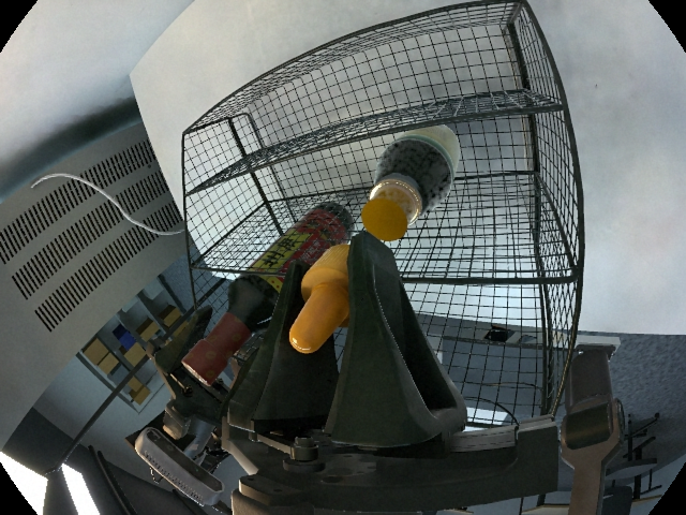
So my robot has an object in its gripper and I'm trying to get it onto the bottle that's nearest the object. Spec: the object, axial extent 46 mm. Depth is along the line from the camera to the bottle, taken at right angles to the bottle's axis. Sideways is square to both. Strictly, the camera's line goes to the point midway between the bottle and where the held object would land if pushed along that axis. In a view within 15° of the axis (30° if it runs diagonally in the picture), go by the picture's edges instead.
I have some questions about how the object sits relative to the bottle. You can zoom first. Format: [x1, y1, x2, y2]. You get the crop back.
[230, 160, 460, 390]
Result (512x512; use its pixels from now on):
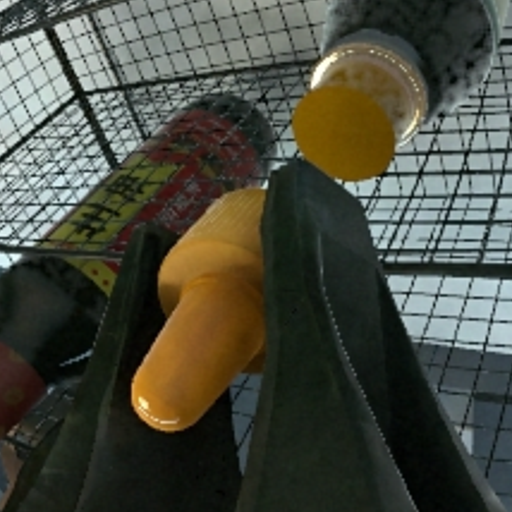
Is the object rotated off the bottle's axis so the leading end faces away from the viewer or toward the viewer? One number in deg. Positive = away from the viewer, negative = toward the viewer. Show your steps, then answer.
If it were straight, the object would be seen about 48° from end-on
It's seen about 39° from end-on
Its rear end leans 48 - 39 = 9° toward the viewer, so its leading end points away from the viewer
Answer: +9
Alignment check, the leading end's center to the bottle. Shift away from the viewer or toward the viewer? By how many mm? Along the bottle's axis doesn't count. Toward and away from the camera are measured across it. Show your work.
Leading end at (269, 256), bottle at (342, 135)
Gap along the axis ≈ 34.1 mm
Pushed straight on, it lands at (328, 167)
Its miss has a component of 34.6 px away from the viewer
Scale that way ≈ 3.4 px/mm
Offset = 34.6 / 3.4 = 10.2 mm
Answer: Toward, 10.2 mm
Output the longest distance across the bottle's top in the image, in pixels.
110 px
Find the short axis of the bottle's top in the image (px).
88 px
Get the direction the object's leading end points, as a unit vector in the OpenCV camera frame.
[0.39, -0.46, 0.80]
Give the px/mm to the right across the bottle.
4.4
